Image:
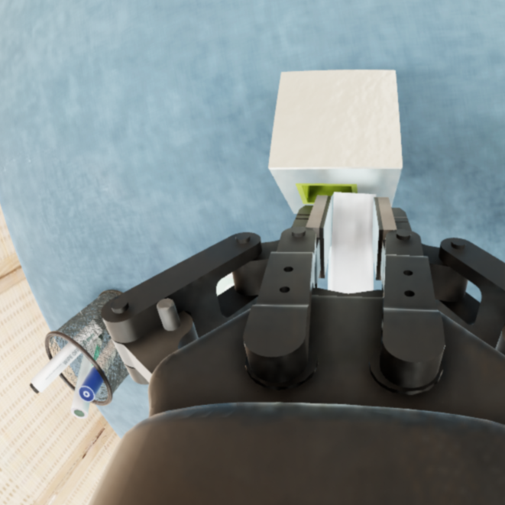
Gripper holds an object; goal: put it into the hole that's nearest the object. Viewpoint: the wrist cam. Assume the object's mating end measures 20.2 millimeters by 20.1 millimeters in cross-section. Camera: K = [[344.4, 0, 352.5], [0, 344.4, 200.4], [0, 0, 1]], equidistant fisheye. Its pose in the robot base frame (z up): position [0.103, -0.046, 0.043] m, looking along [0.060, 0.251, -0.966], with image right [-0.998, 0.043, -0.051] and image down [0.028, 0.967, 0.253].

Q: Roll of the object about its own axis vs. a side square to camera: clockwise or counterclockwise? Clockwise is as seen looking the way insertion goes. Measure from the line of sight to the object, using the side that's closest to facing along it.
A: Clockwise

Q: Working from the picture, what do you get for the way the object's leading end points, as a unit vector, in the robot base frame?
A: [-0.01, -0.82, -0.58]

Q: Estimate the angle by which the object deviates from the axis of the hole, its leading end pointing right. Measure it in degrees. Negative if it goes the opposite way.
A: 0

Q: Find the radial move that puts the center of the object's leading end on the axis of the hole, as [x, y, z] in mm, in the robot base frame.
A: [11.8, 0.5, -1.0]

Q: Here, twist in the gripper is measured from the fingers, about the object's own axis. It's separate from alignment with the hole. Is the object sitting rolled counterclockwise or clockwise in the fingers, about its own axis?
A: Clockwise

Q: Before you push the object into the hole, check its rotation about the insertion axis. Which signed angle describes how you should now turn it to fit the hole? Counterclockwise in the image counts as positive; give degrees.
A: +9°

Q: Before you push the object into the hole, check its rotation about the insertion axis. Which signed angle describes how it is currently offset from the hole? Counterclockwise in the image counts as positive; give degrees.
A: -9°

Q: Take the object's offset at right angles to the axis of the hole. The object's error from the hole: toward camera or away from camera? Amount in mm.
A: Toward camera, 2.4 mm.
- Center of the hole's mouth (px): (328, 194)
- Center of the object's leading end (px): (352, 197)
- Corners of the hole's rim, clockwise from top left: (300, 185), (351, 185), (352, 202), (307, 202)
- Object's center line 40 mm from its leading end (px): (351, 280)
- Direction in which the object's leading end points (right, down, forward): [0.00, -0.94, 0.35]
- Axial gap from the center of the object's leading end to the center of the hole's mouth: 2.2 mm
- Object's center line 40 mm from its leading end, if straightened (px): (351, 280)
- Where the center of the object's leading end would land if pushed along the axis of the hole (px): (352, 193)
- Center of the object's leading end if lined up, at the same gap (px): (328, 198)
